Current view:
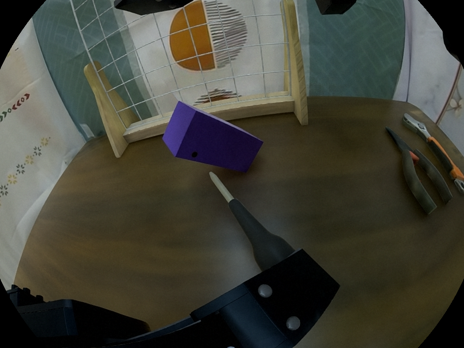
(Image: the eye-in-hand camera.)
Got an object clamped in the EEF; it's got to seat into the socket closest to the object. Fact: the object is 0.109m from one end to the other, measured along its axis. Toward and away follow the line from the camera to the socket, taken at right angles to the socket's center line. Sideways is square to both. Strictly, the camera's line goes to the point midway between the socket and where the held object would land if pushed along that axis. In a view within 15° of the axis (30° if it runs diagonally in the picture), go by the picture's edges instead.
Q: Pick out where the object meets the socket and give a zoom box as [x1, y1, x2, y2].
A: [170, 130, 270, 230]
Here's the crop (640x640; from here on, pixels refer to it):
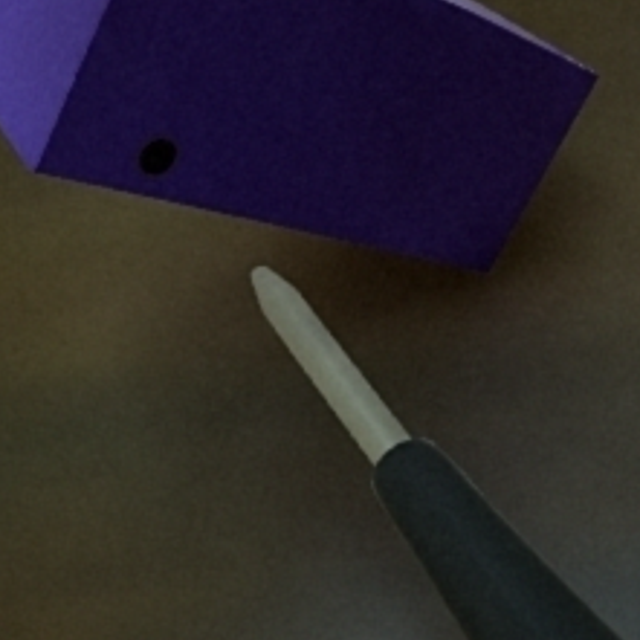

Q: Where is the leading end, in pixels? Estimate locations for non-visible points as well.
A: (259, 274)

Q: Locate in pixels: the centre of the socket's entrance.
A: (158, 157)

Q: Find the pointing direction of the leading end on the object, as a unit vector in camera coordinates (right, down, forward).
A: [-0.50, -0.56, 0.66]

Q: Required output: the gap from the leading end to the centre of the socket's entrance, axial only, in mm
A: 28.4

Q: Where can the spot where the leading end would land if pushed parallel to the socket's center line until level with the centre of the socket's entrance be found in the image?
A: (162, 169)

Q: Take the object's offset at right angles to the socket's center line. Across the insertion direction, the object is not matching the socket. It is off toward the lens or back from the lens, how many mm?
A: Back from the lens, 2.1 mm.

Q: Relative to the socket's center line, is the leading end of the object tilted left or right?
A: Right

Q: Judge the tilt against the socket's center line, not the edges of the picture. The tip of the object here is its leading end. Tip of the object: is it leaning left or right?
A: Right.
